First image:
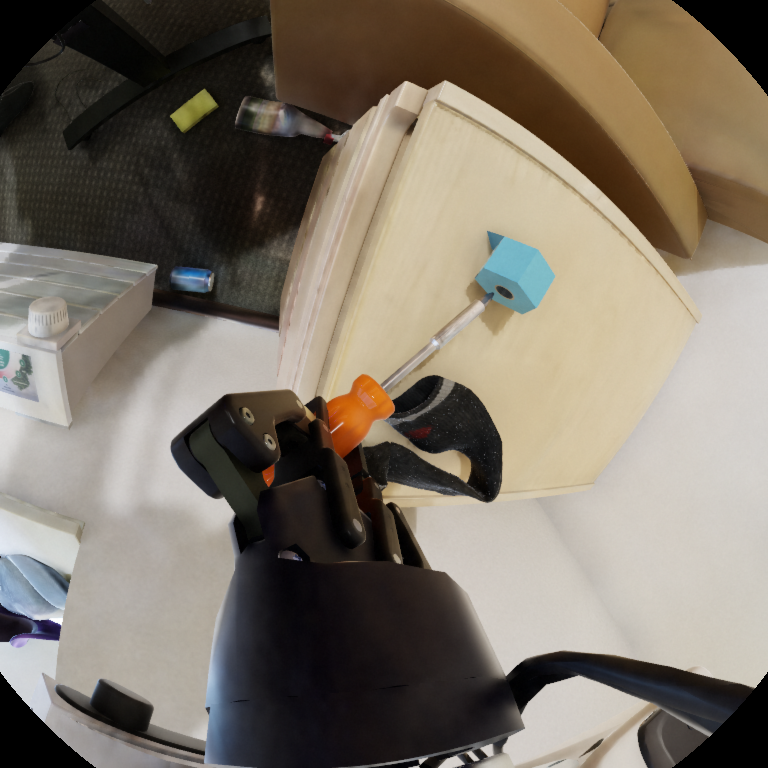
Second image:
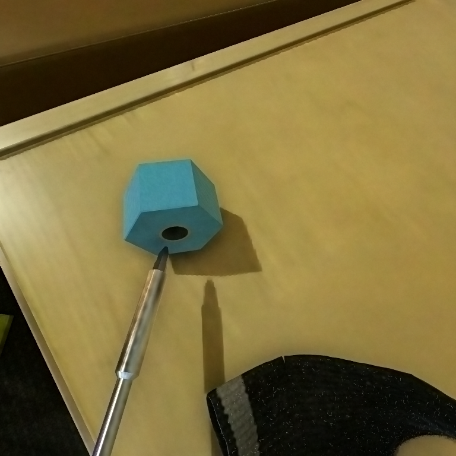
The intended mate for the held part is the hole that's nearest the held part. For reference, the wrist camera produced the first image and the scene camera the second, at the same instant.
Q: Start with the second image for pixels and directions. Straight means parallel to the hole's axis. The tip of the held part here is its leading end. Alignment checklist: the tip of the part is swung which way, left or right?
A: right
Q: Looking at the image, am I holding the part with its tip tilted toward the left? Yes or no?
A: No
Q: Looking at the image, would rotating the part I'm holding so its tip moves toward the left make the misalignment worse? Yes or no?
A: No
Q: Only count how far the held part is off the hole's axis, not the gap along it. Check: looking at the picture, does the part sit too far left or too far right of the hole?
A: Too far left
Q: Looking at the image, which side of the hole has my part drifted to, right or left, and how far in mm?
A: Left, 5.1 mm
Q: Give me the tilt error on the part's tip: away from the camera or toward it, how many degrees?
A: Away from the camera, 3°
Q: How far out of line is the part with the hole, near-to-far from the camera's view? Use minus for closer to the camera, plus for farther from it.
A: +3.6 mm
